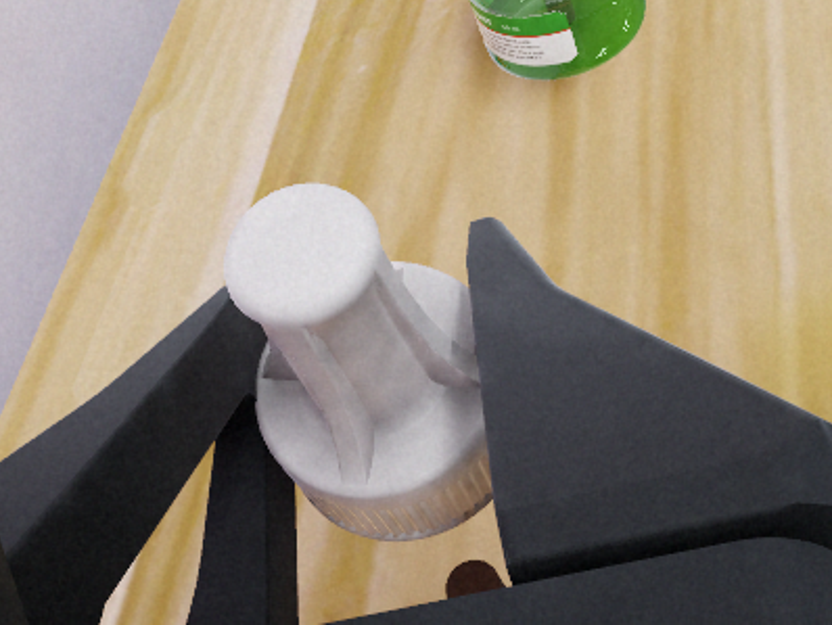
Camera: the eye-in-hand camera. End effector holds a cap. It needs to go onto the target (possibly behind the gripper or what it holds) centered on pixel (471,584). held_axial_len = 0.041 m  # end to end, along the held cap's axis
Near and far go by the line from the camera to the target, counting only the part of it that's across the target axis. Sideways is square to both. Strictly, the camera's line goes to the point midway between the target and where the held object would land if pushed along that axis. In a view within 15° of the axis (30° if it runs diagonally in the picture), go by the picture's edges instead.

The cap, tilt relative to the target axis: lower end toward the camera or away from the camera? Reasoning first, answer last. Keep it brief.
If it were straight, the cap would be seen about 38° from end-on
It's seen about 27° from end-on
Its back end leans 38 - 27 = 11° toward the camera, so its lower end points away from the camera
Answer: away

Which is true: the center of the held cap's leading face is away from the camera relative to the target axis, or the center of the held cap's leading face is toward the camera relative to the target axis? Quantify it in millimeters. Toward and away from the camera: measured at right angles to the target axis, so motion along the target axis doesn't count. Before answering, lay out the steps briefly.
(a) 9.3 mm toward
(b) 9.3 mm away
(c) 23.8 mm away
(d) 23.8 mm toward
Lower end at (405, 420), target at (471, 584)
Gap along the axis ≈ 23.5 mm
Pushed straight on, it lands at (463, 514)
Its miss has a component of 63.1 px away from the camera
Scale that way ≈ 6.81 px/mm
Offset = 63.1 / 6.81 = 9.3 mm
Answer: b
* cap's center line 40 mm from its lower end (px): (298, 251)
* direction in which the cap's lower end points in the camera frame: [0.28, 0.53, 0.80]
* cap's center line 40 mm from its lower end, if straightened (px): (270, 201)
